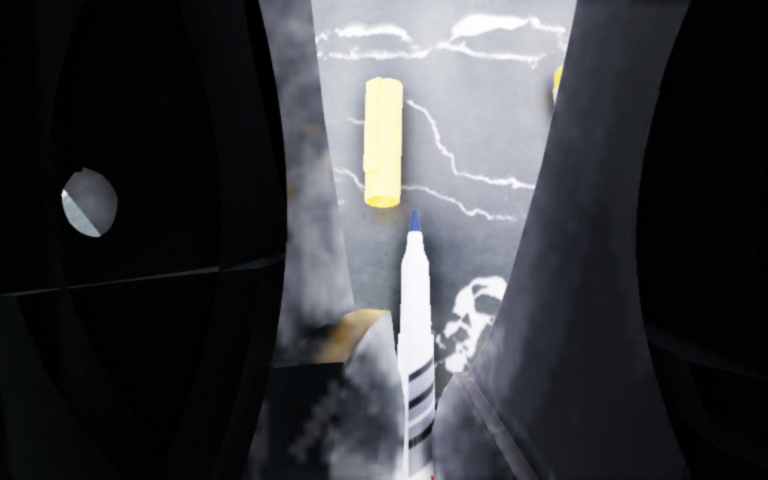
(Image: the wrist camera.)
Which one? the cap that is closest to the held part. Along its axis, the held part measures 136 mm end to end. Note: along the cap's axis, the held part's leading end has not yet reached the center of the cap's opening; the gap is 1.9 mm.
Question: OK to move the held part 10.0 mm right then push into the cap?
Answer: No. That move goes the wrong way. Move the held part 10.0 mm left. Then push it straight in.
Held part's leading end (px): (414, 209)
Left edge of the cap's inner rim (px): (367, 202)
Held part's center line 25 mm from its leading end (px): (415, 291)
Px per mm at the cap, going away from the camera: 1.1
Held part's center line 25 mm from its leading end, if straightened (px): (415, 291)
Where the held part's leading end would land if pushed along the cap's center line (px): (414, 203)
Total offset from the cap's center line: 10.1 mm
